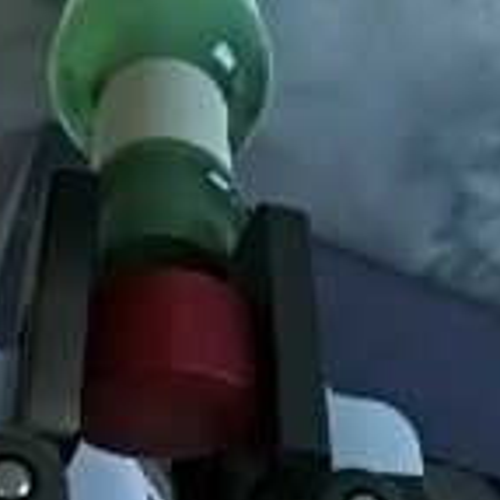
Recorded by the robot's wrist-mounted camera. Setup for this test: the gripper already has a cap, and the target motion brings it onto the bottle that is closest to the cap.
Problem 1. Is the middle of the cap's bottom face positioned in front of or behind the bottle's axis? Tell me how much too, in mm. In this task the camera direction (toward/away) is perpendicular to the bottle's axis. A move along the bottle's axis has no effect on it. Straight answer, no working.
Behind, 0.3 mm
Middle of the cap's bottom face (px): [159, 321]
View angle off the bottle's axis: 34°
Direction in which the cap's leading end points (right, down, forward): [-0.05, -0.60, 0.80]
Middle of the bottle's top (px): [161, 290]
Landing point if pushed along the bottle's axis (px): [159, 292]
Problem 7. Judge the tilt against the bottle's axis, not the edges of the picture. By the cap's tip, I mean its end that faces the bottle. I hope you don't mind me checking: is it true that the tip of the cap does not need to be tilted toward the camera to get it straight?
Yes
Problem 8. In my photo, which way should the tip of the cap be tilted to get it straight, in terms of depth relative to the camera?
Away from the camera
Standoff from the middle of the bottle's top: 6.9 mm
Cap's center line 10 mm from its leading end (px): [160, 387]
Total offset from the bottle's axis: 0.4 mm
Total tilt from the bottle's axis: 19°
